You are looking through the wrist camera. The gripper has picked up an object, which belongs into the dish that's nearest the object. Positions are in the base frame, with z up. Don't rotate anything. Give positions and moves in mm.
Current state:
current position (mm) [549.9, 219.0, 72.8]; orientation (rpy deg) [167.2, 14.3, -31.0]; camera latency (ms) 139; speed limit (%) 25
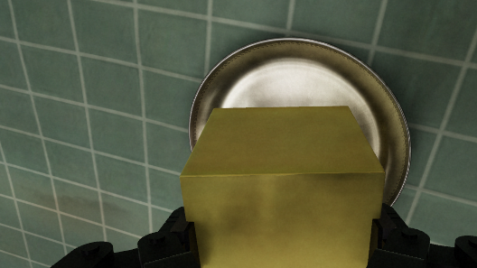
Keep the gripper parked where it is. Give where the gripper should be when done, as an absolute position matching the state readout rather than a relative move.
[549.9, 219.0, 72.8]

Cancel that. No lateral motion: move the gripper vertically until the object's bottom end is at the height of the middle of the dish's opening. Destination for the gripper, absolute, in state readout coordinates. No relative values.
[549.9, 219.0, 54.8]

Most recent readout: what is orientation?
[167.2, 14.3, -31.0]
